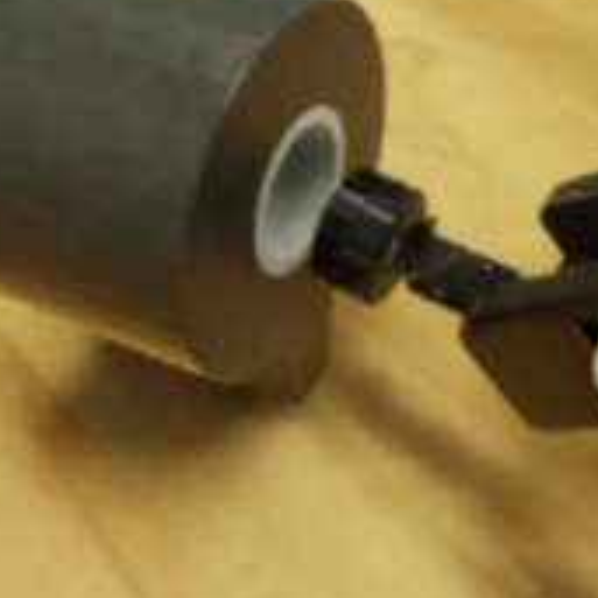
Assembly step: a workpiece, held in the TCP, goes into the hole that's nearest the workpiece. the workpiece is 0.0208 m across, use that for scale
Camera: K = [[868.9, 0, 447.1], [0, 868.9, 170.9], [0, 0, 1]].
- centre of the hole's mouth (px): [303, 191]
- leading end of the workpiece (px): [342, 223]
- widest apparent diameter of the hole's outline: 144 px
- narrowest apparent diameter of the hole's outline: 60 px
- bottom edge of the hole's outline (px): [280, 260]
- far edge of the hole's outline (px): [329, 200]
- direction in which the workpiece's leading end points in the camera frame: [-0.88, -0.36, 0.29]
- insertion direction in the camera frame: [-0.92, -0.27, 0.27]
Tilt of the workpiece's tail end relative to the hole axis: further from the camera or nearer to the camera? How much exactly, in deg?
nearer, 1°
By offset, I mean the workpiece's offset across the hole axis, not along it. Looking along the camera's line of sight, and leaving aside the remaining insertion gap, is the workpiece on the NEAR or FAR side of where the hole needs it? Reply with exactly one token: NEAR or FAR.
FAR
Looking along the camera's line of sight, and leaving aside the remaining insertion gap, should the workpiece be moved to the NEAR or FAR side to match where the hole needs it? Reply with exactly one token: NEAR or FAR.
NEAR
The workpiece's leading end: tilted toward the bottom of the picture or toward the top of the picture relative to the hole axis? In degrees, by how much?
up, 6°
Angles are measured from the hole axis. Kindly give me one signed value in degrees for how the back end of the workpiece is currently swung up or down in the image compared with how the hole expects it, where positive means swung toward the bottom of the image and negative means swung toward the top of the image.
+6°
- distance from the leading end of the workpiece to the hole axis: 7 mm
